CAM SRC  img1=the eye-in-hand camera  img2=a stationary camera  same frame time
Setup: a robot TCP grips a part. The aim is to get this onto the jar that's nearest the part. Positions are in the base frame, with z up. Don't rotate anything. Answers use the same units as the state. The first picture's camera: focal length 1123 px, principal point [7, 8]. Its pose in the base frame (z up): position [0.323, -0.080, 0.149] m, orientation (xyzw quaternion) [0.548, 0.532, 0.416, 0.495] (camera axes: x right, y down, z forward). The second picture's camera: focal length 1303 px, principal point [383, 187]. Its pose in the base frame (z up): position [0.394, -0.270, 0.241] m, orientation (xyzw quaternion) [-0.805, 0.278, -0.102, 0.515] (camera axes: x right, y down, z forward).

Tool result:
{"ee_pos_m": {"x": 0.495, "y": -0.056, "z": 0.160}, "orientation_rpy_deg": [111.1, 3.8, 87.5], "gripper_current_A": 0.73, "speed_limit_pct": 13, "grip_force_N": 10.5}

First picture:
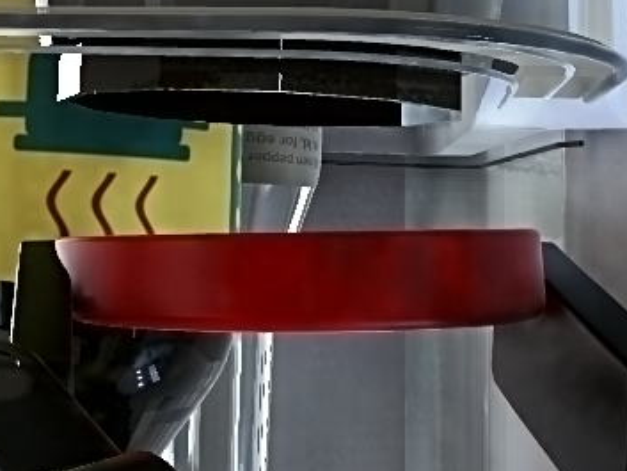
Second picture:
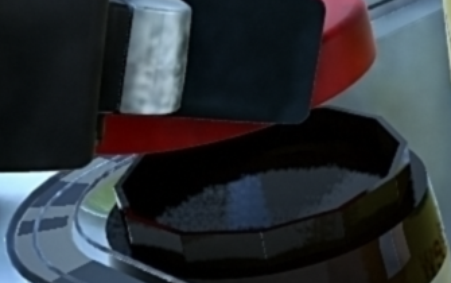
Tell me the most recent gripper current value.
0.73 A
